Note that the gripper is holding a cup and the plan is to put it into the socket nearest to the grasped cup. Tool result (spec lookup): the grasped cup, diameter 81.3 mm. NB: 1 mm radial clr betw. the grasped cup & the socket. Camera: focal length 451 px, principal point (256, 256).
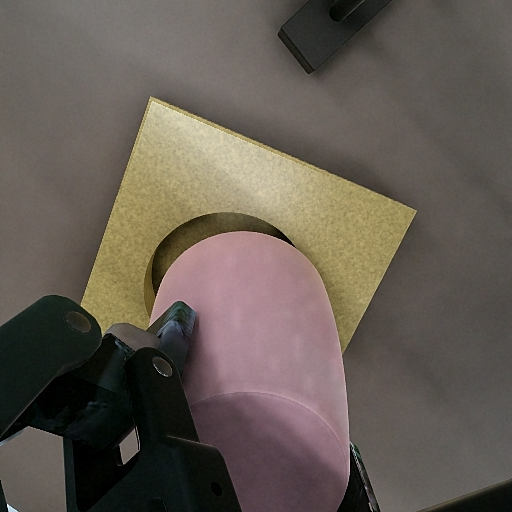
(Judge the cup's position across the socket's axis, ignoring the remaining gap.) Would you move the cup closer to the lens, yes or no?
Yes

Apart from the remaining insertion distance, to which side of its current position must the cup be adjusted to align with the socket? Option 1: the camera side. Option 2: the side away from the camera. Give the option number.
1

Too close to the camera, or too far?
Too far.

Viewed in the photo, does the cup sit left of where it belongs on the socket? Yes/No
No

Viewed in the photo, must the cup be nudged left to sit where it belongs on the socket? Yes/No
Yes
